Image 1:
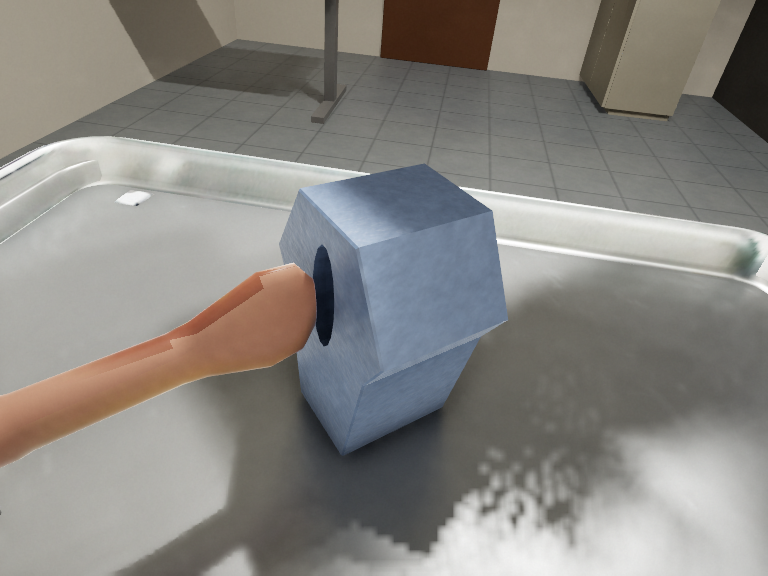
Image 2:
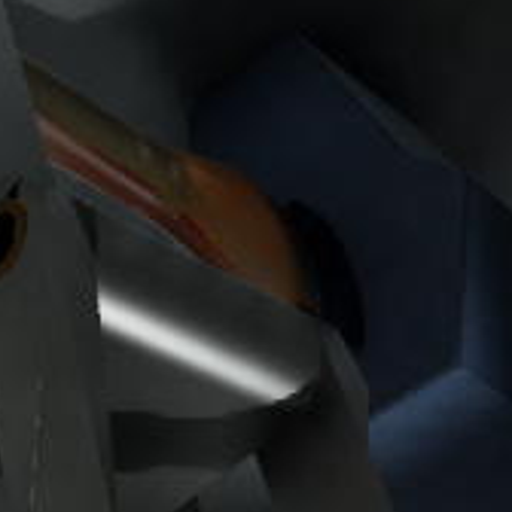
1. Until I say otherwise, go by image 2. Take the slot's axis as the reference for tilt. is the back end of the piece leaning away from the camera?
yes

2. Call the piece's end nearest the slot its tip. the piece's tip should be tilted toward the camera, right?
no

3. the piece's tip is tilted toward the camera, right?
yes

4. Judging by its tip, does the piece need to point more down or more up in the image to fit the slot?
down

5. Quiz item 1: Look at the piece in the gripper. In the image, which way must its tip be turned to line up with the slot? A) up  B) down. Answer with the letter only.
B
